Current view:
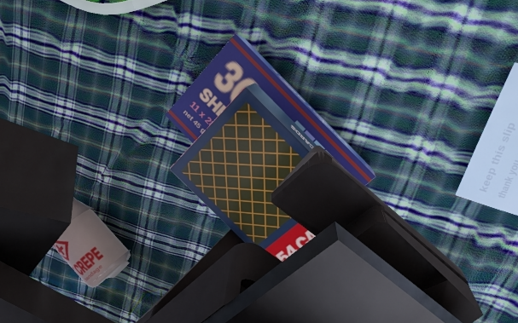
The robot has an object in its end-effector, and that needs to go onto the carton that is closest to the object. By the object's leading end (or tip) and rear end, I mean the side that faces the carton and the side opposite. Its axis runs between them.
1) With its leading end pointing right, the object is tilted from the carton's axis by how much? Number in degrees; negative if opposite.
3
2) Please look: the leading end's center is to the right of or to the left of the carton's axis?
right
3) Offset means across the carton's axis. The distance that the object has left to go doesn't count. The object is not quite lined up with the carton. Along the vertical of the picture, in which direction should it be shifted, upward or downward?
Upward
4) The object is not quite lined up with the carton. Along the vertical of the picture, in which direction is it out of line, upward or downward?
Downward
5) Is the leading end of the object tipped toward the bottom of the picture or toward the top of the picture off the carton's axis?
up
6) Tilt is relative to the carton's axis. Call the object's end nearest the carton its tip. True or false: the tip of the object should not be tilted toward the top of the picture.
True
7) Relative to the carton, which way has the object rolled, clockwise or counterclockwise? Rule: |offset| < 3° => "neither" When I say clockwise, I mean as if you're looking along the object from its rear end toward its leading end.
neither
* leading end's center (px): (278, 183)
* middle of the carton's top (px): (266, 144)
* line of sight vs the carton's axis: 14°
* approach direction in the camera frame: [0.19, -0.22, 0.96]
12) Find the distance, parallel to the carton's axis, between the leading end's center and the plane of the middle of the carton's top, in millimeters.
Hard to tell when looking along the axis: roughly 10 to 34 mm. A side view would help.
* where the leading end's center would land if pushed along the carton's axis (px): (285, 171)
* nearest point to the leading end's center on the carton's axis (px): (255, 153)
